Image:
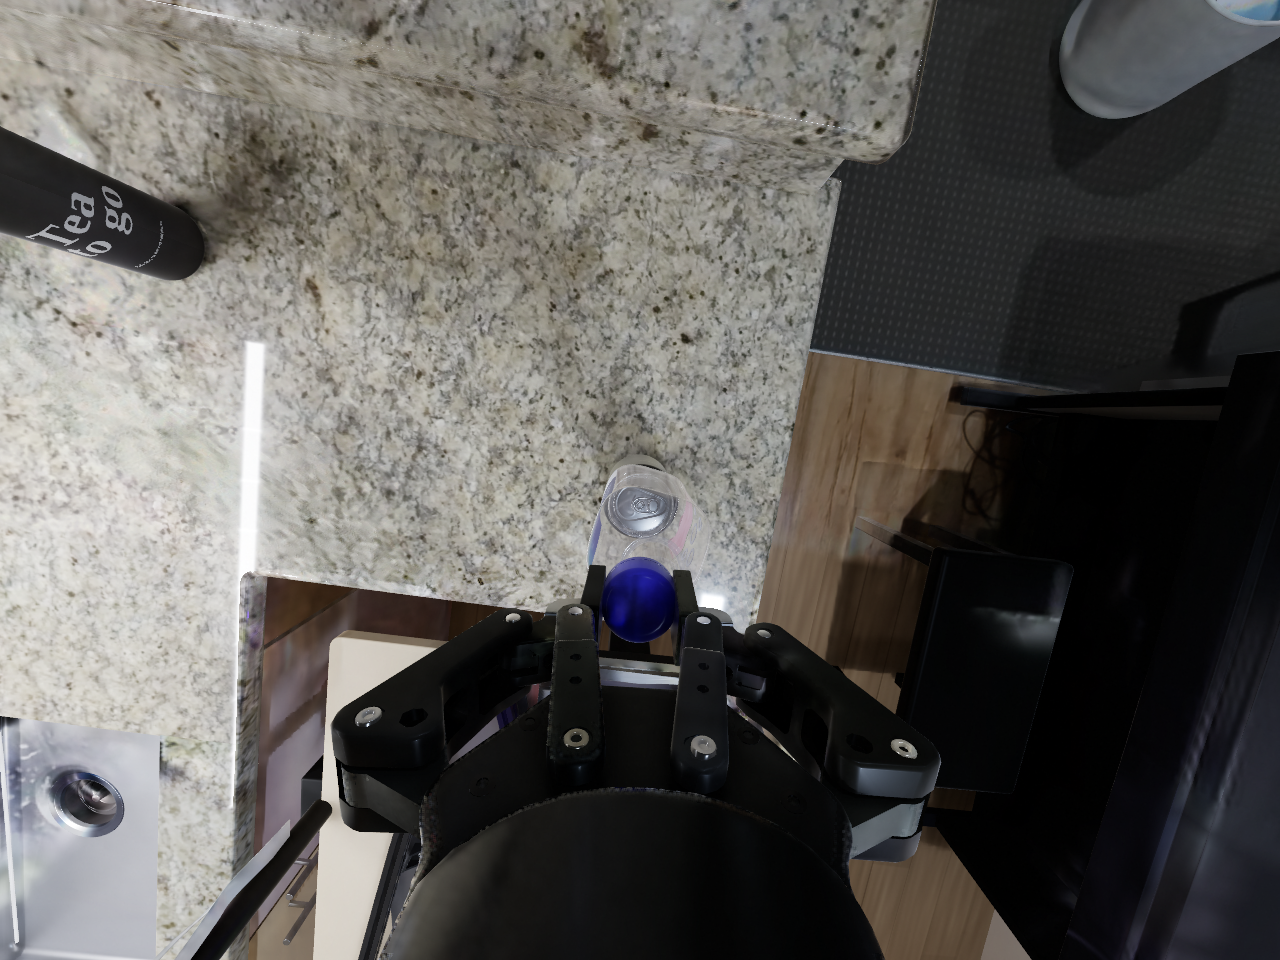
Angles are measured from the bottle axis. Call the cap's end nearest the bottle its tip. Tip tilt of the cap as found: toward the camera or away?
As found, the tip is tilted 3.9° away from the camera.
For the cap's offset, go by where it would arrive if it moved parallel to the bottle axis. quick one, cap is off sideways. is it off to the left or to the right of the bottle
to the left
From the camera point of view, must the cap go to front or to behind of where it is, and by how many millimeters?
To behind, 1 mm
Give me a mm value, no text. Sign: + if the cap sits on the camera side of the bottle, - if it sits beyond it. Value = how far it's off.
1
